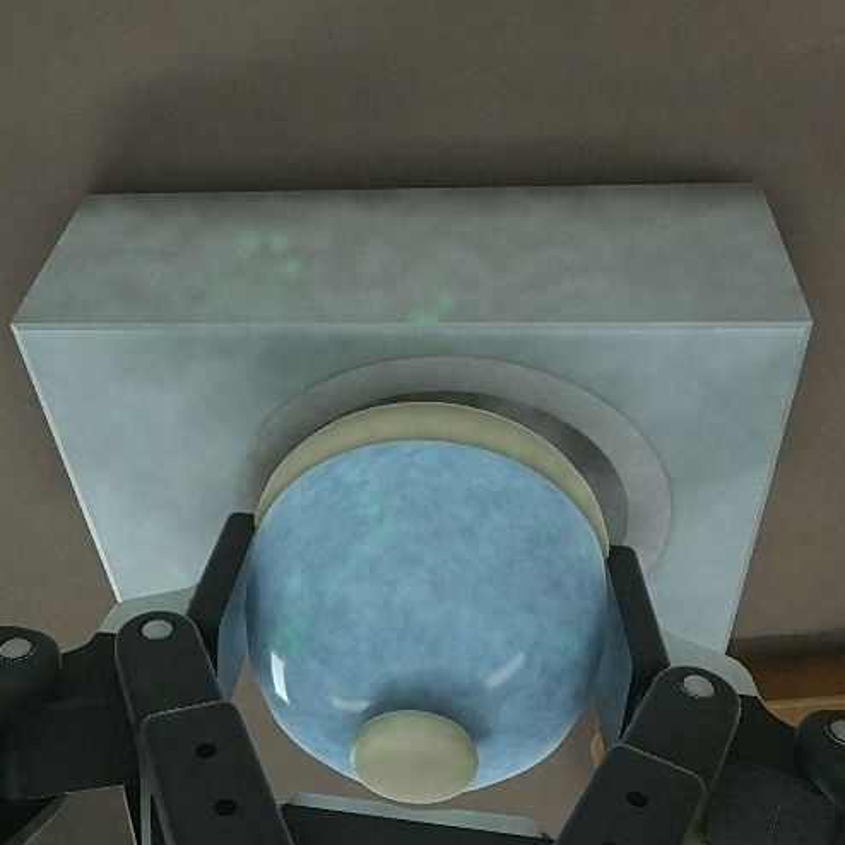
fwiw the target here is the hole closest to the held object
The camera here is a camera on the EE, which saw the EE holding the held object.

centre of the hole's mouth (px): (450, 520)
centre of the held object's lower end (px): (429, 534)
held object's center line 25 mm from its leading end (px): (422, 635)
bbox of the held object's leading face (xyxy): [265, 397, 598, 649]
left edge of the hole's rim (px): (278, 509)
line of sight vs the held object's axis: 42 deg
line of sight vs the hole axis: 49 deg
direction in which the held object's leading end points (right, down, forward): [0.10, -0.55, 0.83]
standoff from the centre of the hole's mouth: 4 mm
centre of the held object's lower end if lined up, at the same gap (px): (449, 536)
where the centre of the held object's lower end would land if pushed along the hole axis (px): (430, 518)
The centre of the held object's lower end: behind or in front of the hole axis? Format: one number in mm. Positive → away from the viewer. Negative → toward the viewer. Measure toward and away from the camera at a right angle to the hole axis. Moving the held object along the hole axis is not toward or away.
0
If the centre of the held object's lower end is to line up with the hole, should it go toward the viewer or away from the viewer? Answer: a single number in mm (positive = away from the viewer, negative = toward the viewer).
0
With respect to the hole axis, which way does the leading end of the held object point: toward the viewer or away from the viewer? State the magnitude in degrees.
8 deg away
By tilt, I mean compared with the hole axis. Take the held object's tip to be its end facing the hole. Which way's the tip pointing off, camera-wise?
Away from the camera.
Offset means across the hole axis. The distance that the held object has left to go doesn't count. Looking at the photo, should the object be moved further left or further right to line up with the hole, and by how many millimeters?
Further right, 4 mm
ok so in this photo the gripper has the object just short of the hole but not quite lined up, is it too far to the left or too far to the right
too far to the left
